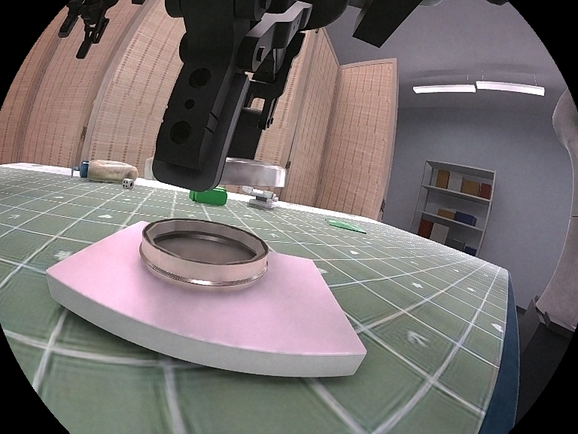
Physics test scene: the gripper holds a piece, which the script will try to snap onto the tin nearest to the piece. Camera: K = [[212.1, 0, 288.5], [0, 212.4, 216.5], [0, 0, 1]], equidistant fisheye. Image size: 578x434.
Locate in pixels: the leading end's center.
(214, 181)
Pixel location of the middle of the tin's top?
(206, 236)
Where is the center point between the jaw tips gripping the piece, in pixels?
(215, 181)
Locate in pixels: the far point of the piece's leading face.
(215, 179)
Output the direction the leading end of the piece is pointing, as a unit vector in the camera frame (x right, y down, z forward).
[-0.10, 0.98, 0.17]
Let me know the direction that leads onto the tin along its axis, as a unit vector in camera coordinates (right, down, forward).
[-0.23, 0.96, 0.15]
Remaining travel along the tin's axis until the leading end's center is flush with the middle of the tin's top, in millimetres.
27.1 mm
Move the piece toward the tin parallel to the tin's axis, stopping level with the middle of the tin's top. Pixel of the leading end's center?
(205, 235)
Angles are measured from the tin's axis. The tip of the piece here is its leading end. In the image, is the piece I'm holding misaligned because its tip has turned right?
Yes
